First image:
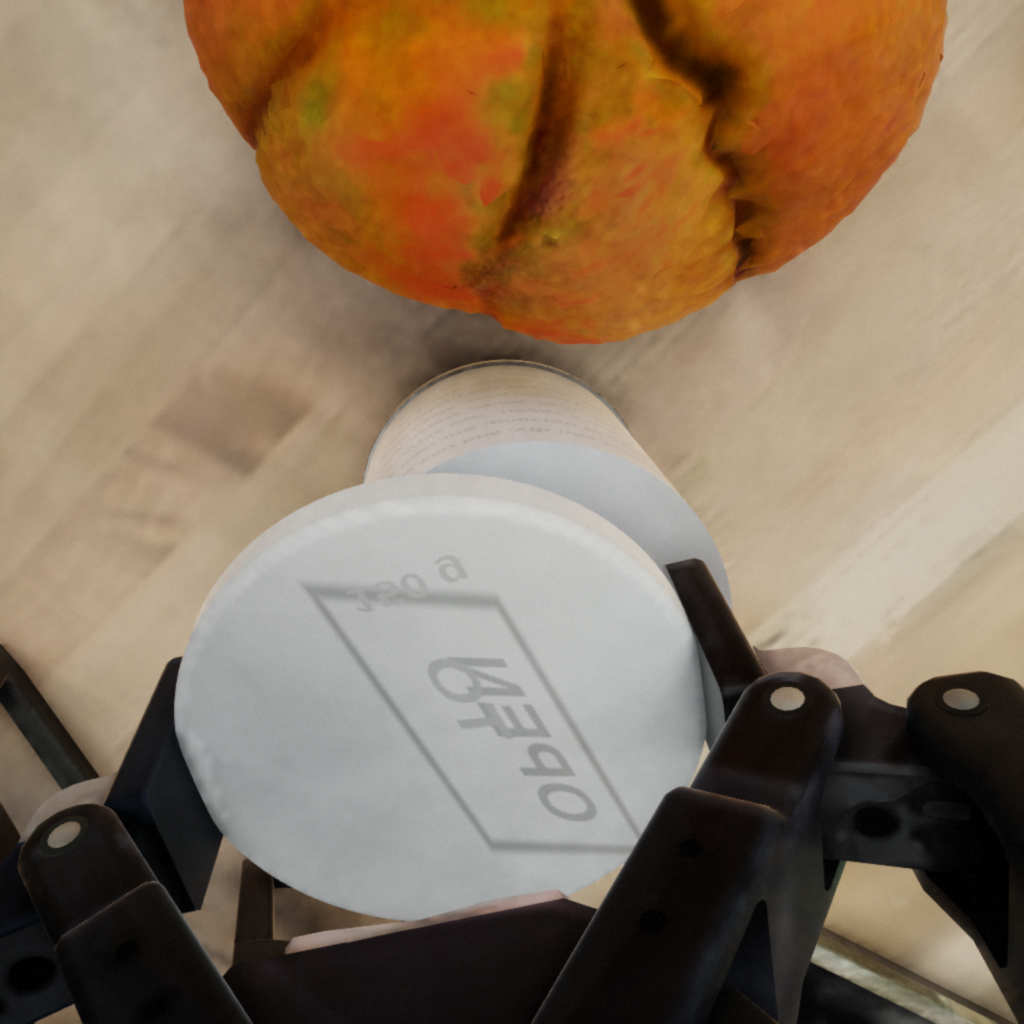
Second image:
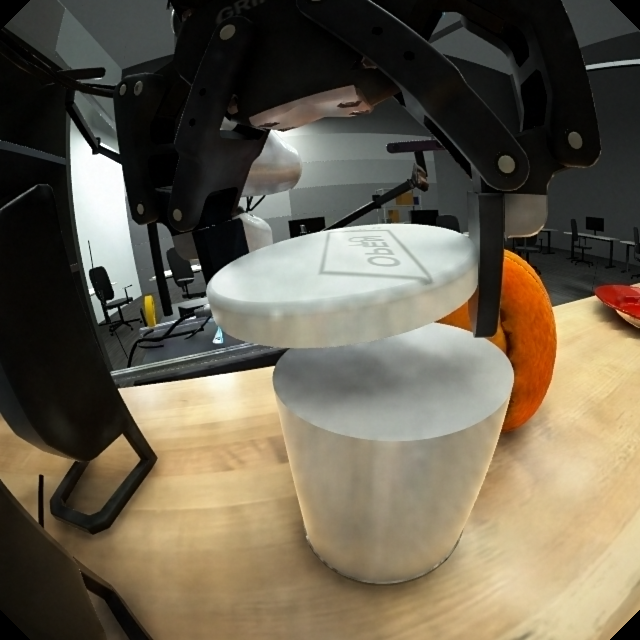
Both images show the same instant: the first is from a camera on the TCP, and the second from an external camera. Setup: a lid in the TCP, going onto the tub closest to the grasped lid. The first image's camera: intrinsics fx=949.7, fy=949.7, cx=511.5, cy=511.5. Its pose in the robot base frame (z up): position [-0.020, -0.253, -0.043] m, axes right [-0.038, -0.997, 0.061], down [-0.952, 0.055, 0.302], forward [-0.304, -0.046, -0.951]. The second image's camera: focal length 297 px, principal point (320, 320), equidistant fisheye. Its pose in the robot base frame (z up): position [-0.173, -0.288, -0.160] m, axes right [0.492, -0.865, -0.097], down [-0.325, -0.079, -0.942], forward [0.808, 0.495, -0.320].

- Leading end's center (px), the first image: (445, 702)
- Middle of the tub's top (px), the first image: (534, 636)
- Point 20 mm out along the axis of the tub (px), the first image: (544, 689)
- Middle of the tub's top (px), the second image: (393, 359)
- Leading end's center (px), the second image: (342, 277)
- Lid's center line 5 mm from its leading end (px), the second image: (339, 261)
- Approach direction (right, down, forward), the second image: [0.10, 0.94, 0.32]
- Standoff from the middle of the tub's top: 24.6 mm
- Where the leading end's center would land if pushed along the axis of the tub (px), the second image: (347, 351)
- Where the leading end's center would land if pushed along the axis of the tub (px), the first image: (446, 635)
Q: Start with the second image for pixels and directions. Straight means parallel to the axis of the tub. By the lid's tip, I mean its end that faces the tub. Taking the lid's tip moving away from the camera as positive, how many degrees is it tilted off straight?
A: 7.9°
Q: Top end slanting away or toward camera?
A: toward
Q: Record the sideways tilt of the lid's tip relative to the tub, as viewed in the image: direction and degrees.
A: Right, 3.7°
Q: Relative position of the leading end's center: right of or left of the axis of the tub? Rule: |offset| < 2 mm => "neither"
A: Left
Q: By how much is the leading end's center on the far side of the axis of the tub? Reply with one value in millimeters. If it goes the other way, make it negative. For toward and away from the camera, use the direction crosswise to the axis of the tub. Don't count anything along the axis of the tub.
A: 7.1
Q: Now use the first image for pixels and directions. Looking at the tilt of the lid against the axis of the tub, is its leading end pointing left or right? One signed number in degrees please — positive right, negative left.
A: 0.9
